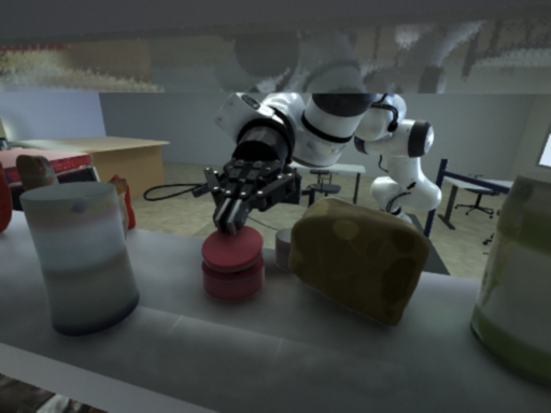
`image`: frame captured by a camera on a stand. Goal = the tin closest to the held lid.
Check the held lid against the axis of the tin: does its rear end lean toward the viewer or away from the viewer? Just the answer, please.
toward
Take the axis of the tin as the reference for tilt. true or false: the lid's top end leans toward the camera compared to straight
true
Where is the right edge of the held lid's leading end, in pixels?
(263, 244)
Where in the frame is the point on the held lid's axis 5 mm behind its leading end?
(233, 245)
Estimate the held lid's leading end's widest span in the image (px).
62
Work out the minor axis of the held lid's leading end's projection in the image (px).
41
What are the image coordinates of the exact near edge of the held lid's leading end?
(235, 272)
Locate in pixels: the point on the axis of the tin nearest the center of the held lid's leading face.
(233, 252)
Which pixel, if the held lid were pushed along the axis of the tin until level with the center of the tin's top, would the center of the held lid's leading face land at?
(234, 259)
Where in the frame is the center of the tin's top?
(233, 262)
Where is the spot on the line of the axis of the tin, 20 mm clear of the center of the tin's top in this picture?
(233, 245)
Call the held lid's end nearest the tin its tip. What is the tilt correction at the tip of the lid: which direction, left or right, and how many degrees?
Left, 7°
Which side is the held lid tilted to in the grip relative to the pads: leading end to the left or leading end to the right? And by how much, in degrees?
Can't tell exactly from this view: probably between 12° left and 23° right. A closer look or another angle would help.
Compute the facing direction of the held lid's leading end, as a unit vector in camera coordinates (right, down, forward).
[0.05, 0.83, 0.55]
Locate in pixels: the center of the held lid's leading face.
(233, 249)
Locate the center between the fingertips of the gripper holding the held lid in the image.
(225, 227)
